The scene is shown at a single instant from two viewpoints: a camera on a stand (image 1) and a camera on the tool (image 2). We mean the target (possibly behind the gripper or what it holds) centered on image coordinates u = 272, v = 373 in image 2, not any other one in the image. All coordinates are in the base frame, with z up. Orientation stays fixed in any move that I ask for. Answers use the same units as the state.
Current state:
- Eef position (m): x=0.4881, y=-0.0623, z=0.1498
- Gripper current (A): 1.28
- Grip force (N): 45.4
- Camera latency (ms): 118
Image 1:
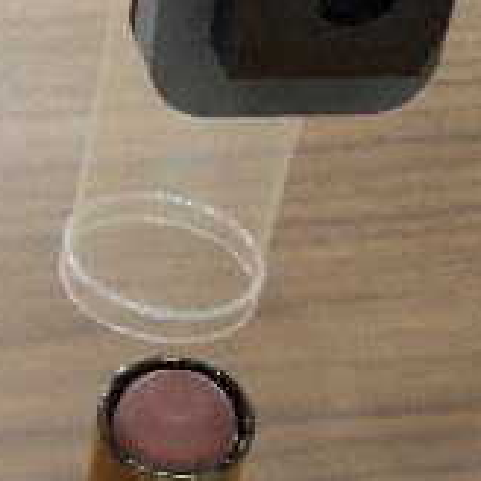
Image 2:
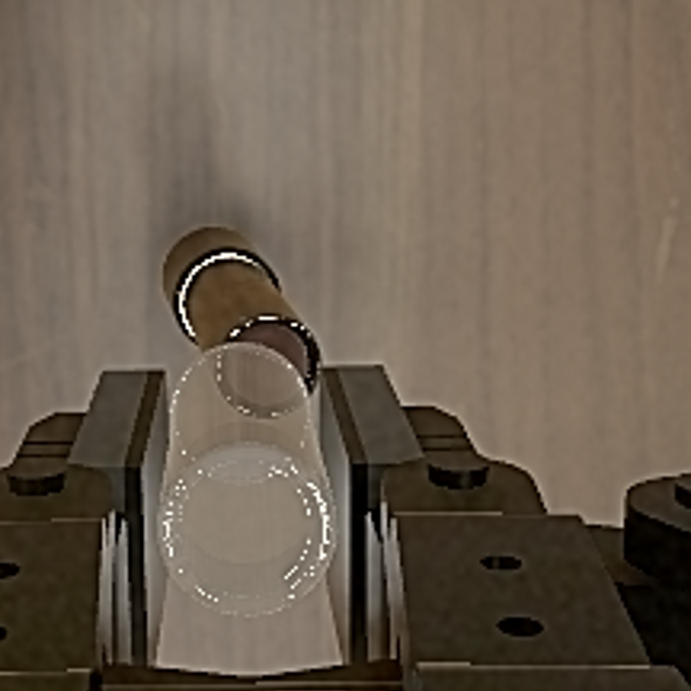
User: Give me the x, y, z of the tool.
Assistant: x=0.4881, y=-0.0623, z=0.1498
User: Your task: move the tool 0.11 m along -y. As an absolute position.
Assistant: x=0.4881, y=-0.1723, z=0.1498
